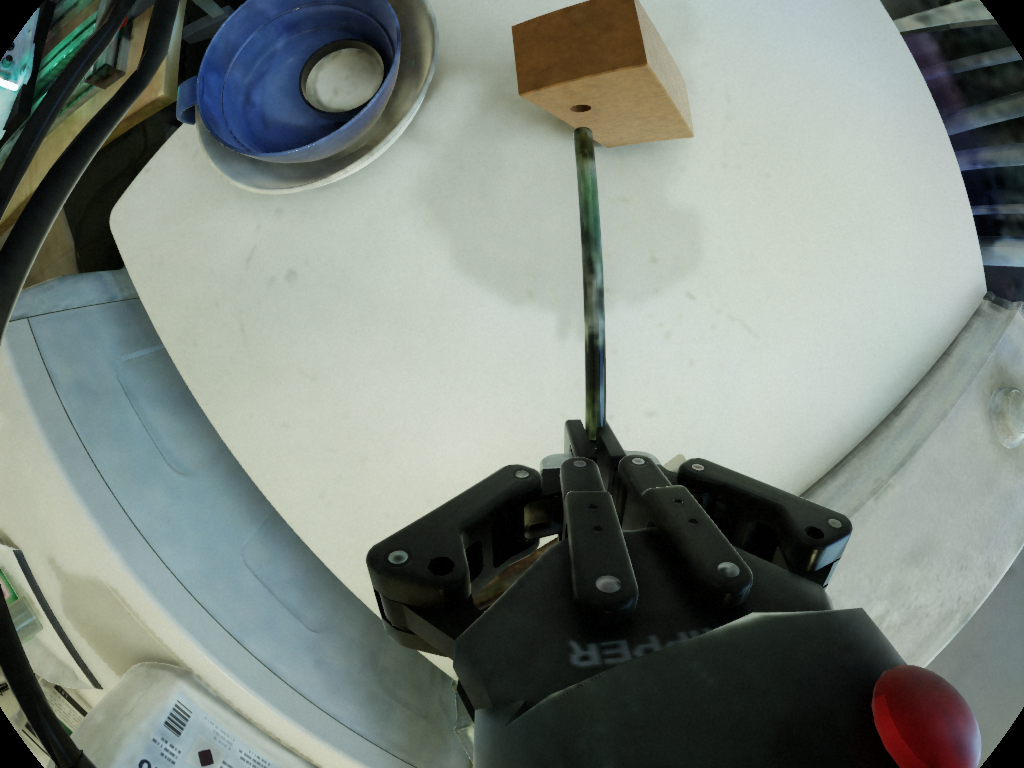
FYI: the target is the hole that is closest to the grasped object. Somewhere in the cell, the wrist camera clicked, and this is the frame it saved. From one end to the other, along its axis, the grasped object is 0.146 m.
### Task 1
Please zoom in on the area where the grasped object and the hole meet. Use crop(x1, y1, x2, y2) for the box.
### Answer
crop(520, 50, 650, 180)
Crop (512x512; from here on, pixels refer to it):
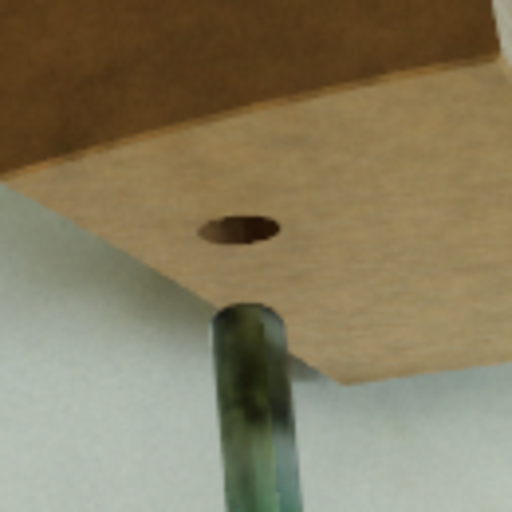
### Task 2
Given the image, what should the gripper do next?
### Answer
Swing the grasped object's tail end 12° away from the camera, pivoting on its leading end. Move the grasped object 2 mm towards the camera. Then push it straight in.
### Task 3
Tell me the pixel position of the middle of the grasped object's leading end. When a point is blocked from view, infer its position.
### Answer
[246, 316]
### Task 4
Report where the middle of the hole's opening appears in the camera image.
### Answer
[239, 230]
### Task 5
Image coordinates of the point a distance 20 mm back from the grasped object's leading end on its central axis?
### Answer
[259, 471]
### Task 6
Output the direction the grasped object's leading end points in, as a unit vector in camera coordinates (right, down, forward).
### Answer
[-0.02, -1.00, -0.06]
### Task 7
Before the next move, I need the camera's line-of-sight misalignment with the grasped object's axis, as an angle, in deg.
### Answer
59°
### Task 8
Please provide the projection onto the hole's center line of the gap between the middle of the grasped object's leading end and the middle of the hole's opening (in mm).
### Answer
10 mm
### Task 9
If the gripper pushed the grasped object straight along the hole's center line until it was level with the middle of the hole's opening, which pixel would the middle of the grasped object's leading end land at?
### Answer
[236, 236]
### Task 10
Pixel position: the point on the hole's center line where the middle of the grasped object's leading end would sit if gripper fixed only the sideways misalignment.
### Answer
[248, 310]
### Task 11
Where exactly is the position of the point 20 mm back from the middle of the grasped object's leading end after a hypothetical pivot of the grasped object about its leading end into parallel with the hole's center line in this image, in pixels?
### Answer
[264, 483]
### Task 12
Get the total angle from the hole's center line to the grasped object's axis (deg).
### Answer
12°
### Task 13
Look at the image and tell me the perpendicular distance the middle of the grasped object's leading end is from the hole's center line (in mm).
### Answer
2 mm
